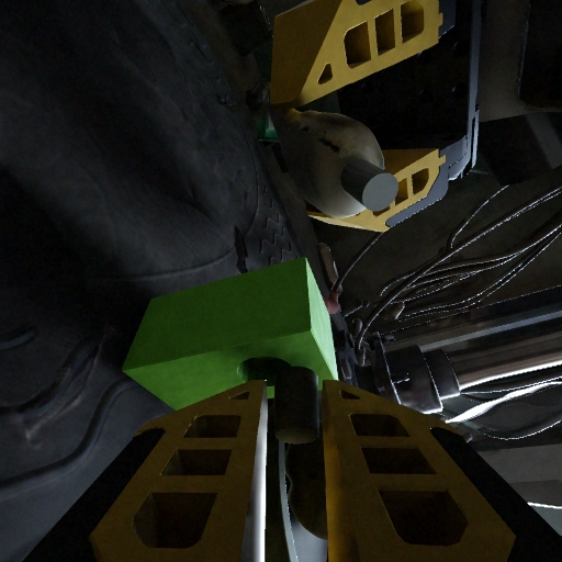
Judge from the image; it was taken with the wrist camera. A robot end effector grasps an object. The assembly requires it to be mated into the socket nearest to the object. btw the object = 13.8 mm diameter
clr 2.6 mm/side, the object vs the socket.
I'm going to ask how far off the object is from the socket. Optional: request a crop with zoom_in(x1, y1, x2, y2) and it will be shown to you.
zoom_in(210, 300, 400, 490)
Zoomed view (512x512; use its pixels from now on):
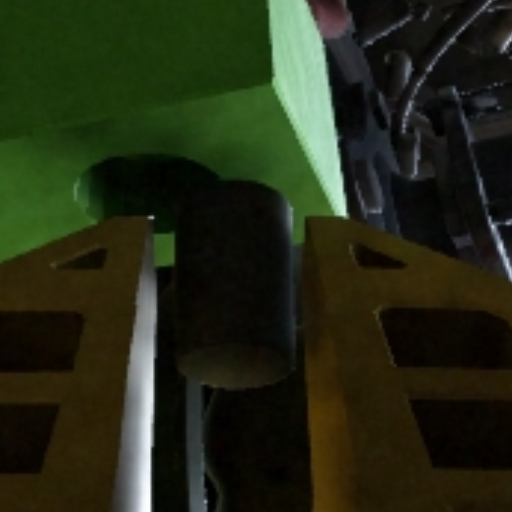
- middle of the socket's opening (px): (150, 195)
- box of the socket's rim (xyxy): [74, 153, 227, 233]
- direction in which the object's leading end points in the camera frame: [0.02, -0.68, 0.74]
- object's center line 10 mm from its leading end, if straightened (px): (235, 291)

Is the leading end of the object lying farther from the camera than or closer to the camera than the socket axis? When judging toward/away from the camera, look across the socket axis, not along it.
closer

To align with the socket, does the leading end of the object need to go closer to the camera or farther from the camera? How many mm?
2.4 mm farther
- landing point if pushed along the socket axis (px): (232, 186)
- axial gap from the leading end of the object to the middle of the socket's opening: 3.1 mm

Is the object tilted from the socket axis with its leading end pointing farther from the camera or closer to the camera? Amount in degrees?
1° farther
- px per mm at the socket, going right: 8.1
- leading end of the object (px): (232, 209)

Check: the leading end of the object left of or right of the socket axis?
right

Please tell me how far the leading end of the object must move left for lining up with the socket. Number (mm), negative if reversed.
9.9
